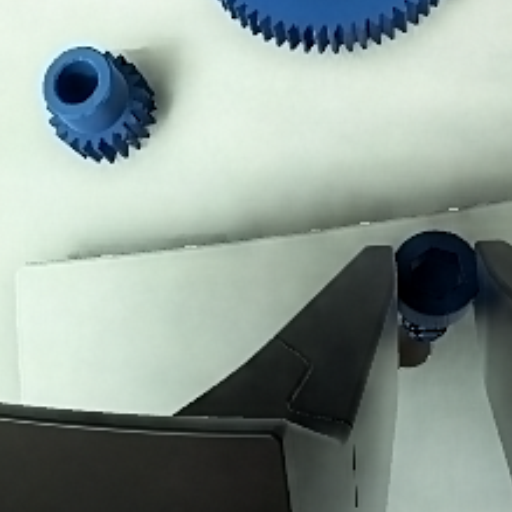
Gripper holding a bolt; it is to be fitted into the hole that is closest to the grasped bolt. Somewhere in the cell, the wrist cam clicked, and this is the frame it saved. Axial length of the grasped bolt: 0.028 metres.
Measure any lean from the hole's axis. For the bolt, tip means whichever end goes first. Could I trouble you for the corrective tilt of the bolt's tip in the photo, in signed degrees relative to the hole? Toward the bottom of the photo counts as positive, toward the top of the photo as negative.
-8°

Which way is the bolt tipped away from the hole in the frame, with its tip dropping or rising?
dropping

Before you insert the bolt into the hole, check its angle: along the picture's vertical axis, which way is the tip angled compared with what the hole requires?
Down

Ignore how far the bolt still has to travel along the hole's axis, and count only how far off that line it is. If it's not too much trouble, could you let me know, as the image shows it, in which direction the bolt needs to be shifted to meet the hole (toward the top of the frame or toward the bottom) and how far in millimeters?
Toward the bottom of the frame, 3.6 mm

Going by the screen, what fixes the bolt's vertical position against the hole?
Bring it lower

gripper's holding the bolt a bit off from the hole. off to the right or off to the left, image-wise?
to the right
